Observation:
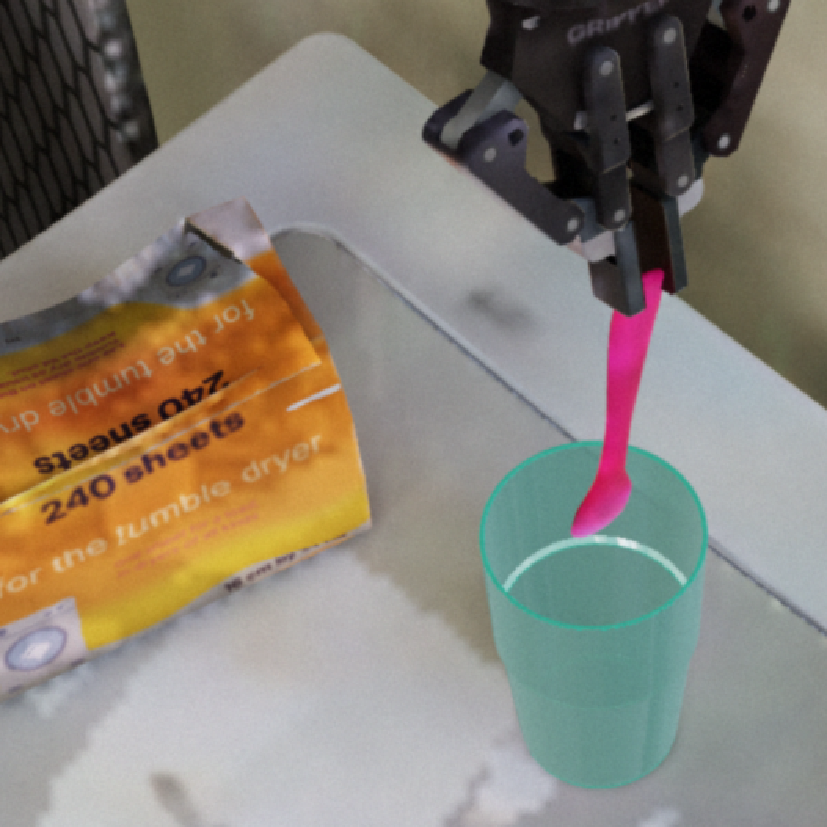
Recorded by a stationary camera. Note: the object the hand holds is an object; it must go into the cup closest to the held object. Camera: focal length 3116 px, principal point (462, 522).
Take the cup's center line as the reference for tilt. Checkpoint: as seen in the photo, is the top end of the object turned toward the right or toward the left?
right
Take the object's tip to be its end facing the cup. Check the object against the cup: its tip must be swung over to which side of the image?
Right
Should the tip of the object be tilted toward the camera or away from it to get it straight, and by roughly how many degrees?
Toward the camera, 3°
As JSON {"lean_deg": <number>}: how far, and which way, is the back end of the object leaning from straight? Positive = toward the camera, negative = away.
{"lean_deg": 3}
